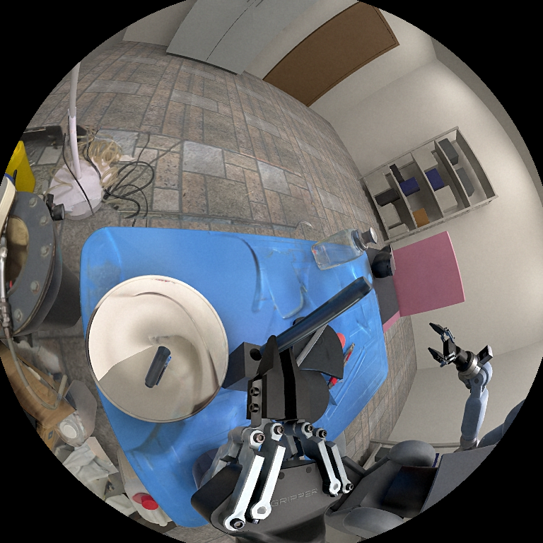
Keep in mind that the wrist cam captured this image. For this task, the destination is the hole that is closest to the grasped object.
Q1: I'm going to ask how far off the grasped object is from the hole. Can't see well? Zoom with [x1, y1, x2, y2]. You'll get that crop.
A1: [210, 300, 310, 400]
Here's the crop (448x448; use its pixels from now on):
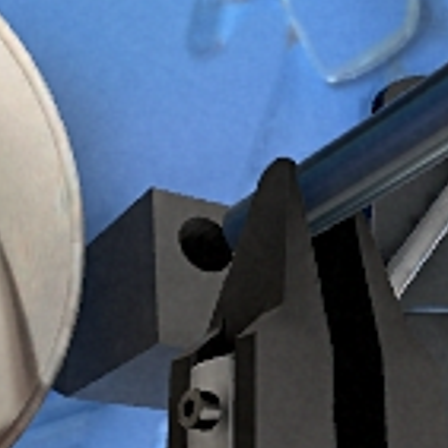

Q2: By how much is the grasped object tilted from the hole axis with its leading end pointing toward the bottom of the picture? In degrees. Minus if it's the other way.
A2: -4

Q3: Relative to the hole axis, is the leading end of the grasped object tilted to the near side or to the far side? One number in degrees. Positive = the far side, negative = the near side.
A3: -2

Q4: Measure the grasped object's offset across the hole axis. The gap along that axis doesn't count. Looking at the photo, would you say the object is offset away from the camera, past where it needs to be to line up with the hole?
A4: No

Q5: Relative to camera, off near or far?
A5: Near

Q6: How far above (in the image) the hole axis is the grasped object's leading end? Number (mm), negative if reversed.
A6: -3

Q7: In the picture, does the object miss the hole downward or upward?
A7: It misses downward in the picture.

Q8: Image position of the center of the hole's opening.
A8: [206, 244]

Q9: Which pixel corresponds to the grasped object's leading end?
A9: [250, 233]

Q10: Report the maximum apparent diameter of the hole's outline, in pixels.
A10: 62

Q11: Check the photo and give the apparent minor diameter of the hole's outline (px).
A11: 47

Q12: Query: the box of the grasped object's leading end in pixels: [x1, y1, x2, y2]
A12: [222, 203, 276, 264]

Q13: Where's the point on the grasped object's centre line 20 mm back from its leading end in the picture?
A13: [327, 187]

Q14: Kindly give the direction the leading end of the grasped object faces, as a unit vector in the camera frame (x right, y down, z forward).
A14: [-0.62, 0.62, 0.48]

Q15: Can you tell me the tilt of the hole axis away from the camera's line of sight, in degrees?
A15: 40

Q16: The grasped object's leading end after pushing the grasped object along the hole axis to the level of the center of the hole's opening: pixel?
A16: [171, 290]

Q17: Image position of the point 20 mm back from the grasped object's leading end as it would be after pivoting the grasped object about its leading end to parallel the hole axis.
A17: [319, 181]

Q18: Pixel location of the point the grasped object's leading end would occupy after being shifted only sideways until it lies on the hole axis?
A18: [283, 184]
